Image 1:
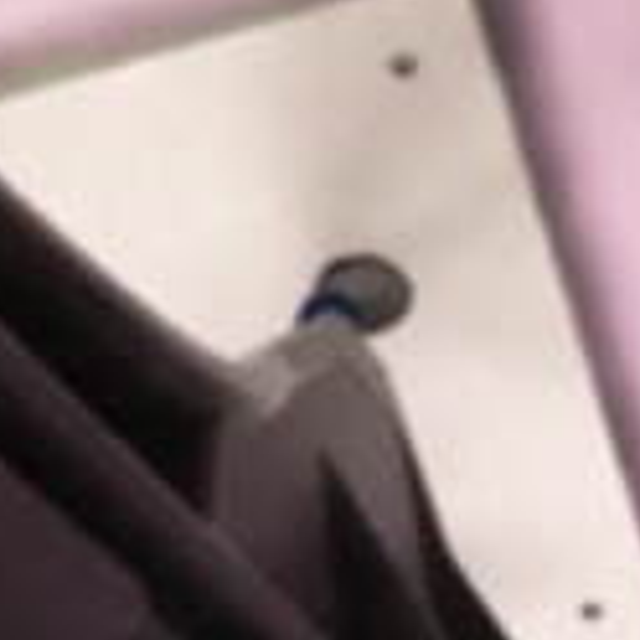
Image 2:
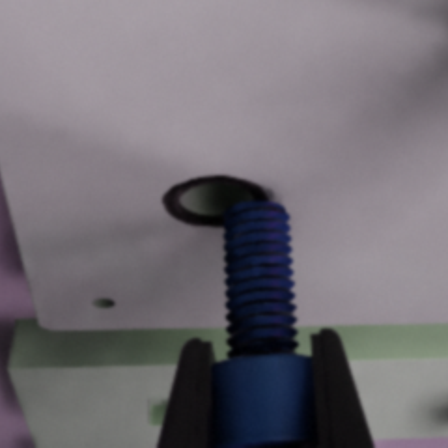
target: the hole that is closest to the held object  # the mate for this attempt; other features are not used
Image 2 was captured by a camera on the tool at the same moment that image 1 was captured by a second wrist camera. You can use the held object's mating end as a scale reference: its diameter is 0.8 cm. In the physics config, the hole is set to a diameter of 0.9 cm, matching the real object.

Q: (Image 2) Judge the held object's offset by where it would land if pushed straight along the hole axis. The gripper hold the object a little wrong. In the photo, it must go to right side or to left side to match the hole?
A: Left side
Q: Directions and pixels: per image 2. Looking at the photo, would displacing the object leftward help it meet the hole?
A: Yes
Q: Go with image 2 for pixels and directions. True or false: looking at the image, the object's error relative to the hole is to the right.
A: True
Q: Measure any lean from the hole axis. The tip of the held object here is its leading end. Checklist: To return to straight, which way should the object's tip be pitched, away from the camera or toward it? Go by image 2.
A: The tip should be pitched 9.4° away from the camera.
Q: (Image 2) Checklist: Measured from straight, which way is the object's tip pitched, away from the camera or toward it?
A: The tip is pitched 9.4° toward the camera.
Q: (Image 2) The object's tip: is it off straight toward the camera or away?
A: Toward, by 9.4°.
